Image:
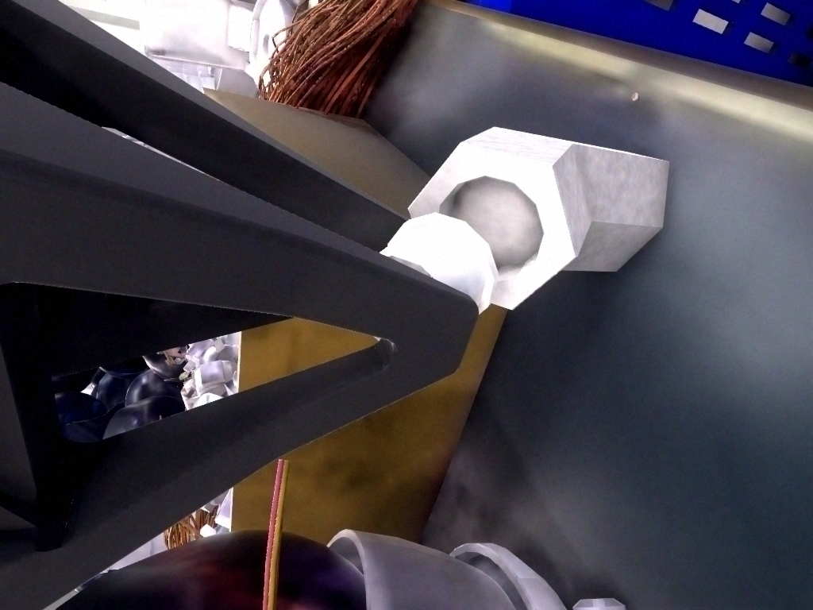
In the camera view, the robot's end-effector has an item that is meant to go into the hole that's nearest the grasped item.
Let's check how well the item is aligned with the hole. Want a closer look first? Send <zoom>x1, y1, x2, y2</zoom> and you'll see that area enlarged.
<zoom>380, 140, 620, 380</zoom>
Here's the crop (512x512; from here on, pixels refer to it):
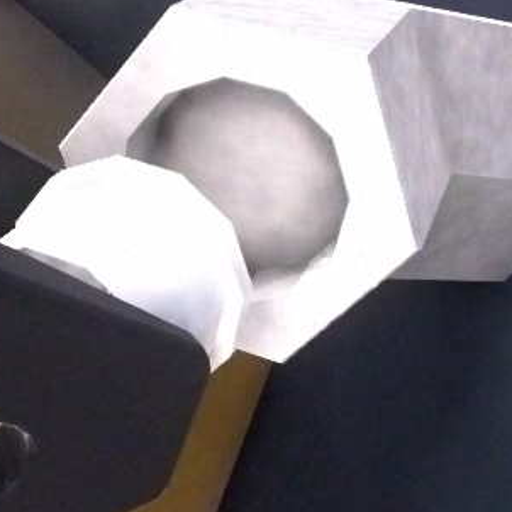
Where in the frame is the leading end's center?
(131, 276)
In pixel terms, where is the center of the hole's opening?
(228, 196)
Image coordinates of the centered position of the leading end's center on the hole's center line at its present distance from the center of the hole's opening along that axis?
(175, 252)
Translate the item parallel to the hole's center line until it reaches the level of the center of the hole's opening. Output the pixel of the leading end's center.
(188, 219)
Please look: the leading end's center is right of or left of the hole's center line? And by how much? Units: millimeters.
4.2 mm left
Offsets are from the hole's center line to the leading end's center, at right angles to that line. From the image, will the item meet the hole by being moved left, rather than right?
No
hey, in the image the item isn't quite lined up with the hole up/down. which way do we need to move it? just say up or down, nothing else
up
